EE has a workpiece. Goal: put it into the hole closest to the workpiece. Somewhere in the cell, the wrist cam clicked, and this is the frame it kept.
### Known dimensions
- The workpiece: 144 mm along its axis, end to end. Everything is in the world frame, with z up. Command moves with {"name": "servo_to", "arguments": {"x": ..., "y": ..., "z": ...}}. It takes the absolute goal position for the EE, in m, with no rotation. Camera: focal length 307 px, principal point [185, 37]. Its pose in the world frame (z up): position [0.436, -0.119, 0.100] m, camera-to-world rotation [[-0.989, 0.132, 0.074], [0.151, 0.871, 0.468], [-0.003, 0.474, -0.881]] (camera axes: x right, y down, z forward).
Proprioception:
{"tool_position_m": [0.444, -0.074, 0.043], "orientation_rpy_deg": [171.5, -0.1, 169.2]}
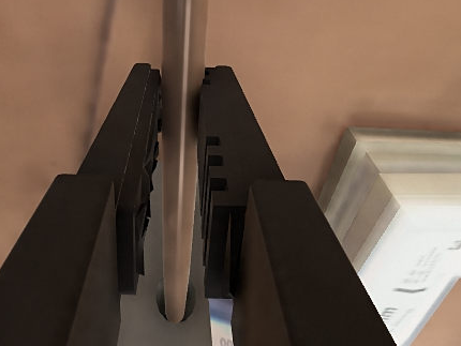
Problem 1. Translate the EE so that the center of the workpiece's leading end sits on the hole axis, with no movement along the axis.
{"name": "servo_to", "arguments": {"x": 0.444, "y": -0.074, "z": 0.038}}
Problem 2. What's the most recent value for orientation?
[171.5, -0.1, 169.2]
